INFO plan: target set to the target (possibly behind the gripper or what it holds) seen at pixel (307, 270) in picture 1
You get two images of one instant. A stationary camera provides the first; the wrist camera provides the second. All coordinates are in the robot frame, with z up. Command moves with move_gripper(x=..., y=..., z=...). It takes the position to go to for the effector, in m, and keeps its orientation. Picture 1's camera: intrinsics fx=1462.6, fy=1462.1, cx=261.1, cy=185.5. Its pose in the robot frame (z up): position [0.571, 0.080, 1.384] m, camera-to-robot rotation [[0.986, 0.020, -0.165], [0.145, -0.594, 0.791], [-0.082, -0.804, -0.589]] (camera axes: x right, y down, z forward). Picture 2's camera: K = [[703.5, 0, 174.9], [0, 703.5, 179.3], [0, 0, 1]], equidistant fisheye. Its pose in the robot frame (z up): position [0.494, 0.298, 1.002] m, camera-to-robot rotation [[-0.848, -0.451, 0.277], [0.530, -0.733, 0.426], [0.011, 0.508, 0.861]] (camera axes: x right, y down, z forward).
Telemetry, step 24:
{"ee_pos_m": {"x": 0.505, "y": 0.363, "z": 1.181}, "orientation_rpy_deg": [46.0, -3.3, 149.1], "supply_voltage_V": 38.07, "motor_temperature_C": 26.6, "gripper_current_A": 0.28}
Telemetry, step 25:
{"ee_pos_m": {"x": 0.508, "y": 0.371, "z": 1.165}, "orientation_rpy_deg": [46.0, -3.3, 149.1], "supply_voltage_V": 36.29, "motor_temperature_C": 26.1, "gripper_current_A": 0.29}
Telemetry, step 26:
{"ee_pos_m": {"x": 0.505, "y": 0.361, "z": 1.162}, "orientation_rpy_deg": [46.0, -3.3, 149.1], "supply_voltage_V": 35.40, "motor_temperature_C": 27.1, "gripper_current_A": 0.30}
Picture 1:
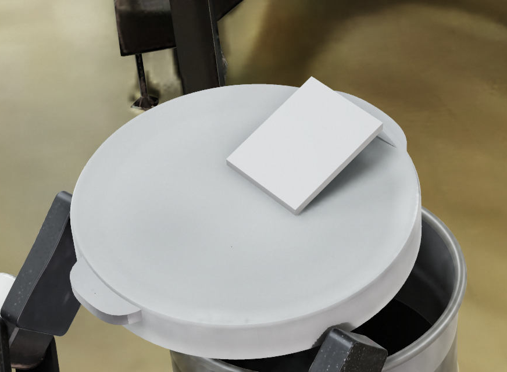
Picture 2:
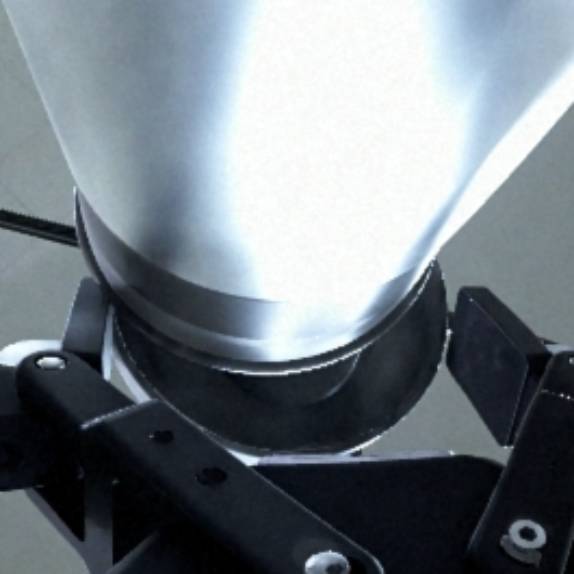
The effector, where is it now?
{"x": 0.505, "y": 0.361, "z": 1.162}

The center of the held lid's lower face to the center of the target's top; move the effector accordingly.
move_gripper(x=0.518, y=0.369, z=1.143)
